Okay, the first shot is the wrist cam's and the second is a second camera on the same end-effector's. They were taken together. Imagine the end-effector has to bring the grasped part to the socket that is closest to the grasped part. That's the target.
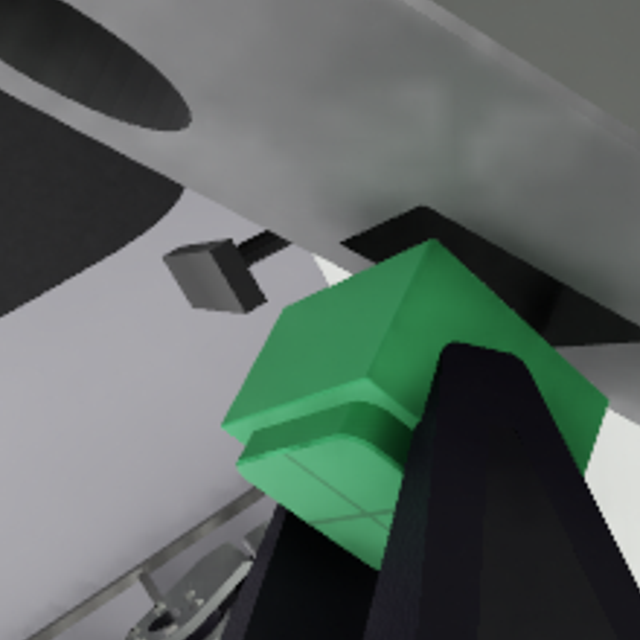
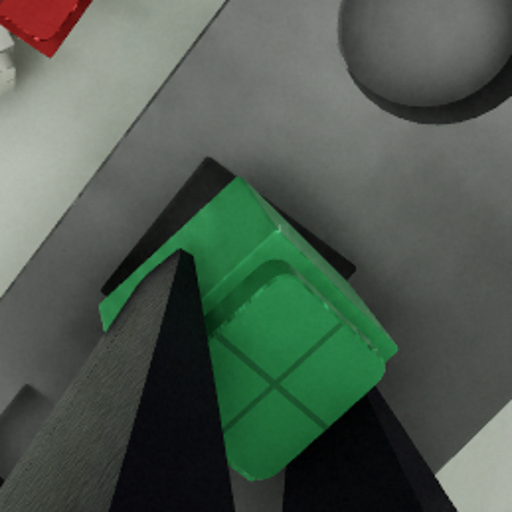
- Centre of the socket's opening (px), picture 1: (488, 288)
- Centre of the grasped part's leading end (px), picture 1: (440, 353)
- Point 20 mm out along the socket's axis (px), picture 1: (426, 429)
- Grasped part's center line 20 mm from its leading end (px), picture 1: (381, 486)
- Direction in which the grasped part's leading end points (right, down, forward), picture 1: [0.36, -0.81, 0.47]
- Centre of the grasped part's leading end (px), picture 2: (229, 295)
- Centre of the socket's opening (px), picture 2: (226, 279)
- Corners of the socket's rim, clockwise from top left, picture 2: (207, 154), (358, 268), (243, 396), (99, 291)
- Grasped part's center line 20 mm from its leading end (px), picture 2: (265, 367)
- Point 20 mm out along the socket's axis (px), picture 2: (215, 333)
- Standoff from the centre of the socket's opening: 10.4 mm
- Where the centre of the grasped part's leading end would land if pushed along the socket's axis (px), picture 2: (233, 270)
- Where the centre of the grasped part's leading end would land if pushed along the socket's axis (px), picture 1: (472, 279)
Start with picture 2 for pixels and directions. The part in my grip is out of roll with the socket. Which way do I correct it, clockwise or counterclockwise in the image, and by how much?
Counterclockwise, by 11°.
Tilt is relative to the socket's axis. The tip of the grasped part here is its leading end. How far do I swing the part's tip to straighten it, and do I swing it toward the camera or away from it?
3°, away from the camera
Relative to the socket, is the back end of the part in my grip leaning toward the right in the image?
Yes
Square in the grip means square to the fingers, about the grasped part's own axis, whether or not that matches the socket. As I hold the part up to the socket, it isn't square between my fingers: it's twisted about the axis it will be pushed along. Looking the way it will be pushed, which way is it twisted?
Clockwise
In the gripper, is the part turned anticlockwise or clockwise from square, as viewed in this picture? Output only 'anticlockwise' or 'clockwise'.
clockwise
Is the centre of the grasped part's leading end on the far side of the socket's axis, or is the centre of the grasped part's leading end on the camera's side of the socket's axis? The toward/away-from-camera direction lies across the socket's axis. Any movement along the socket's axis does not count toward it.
Camera's side
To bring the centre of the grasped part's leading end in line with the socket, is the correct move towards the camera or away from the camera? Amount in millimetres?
Away, 2.1 mm
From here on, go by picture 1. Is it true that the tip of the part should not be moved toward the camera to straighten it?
No
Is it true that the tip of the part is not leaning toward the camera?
Yes
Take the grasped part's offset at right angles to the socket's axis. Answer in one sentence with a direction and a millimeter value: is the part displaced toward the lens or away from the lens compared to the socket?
It is displaced 0.7 mm toward the lens.
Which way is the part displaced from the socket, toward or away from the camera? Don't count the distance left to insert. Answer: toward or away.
toward
